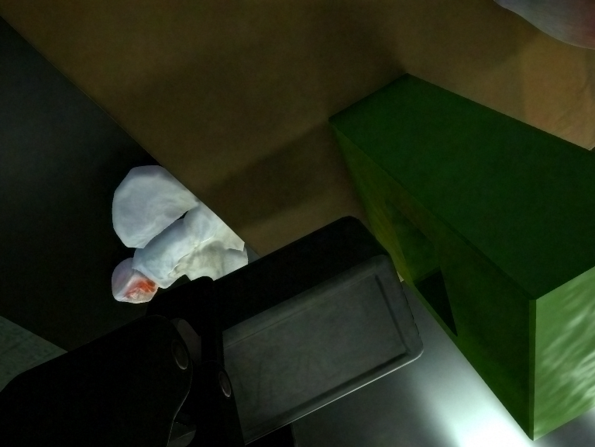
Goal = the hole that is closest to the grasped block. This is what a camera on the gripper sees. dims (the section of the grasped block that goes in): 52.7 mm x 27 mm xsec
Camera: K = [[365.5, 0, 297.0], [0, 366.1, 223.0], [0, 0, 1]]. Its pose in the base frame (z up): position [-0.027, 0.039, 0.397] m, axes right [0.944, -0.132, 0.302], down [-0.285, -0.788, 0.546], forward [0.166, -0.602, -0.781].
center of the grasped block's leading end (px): [393, 283]
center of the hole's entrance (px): [422, 269]
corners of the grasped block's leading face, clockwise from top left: [358, 211], [394, 252], [428, 353], [393, 304]
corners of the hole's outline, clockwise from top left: [381, 191], [434, 245], [459, 340], [414, 285]
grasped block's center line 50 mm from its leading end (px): [262, 349]
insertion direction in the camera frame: [0.87, -0.50, -0.02]
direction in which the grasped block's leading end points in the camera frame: [0.89, -0.45, 0.01]
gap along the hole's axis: 12 mm
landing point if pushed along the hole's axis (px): [423, 266]

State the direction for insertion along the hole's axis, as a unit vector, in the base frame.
[0.96, 0.29, 0.00]

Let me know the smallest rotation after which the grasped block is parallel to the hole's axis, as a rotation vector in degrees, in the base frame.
[0, 1, 4]

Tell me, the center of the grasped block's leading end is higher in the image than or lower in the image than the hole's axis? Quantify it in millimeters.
higher, 1 mm

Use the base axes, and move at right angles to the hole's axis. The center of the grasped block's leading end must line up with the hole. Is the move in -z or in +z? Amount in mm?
-z, 2 mm

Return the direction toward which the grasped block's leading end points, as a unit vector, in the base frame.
[0.97, 0.23, 0.02]

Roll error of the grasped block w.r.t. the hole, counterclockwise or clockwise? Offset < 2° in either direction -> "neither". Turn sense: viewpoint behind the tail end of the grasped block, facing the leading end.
counterclockwise

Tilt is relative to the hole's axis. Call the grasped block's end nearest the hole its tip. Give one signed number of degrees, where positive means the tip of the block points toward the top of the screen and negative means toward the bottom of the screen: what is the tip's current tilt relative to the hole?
-3

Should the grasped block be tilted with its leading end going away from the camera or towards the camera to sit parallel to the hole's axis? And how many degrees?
towards, 2°

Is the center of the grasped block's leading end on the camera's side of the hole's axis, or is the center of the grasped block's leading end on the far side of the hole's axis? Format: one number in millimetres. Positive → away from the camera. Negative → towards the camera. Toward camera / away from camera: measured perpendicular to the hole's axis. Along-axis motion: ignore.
-5

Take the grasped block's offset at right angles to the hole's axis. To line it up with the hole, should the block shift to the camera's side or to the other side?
the other side
